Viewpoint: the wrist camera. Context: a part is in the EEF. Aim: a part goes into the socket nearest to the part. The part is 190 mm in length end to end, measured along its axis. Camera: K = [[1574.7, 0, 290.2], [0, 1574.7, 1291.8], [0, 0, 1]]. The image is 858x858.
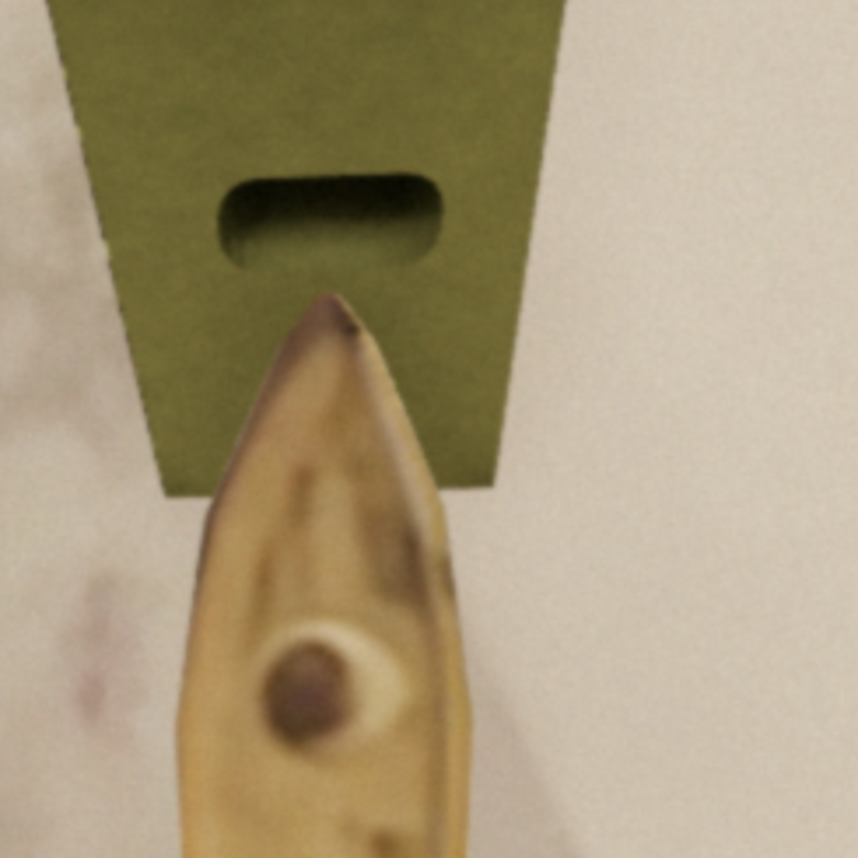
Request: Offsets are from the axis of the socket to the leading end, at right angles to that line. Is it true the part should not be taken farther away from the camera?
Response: No
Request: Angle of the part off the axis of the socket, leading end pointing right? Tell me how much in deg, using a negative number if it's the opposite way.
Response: 0
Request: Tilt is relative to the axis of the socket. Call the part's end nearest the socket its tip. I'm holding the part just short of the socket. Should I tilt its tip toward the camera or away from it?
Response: Toward the camera.
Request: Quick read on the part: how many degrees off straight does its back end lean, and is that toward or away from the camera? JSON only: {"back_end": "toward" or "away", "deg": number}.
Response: {"back_end": "toward", "deg": 3}
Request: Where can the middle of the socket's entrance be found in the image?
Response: [329, 225]
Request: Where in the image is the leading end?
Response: [326, 310]
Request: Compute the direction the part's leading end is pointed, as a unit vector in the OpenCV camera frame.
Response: [0.00, -1.00, 0.09]
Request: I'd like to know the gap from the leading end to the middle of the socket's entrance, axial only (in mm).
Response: 11.0 mm
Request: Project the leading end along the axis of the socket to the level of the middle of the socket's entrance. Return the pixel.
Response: [326, 174]
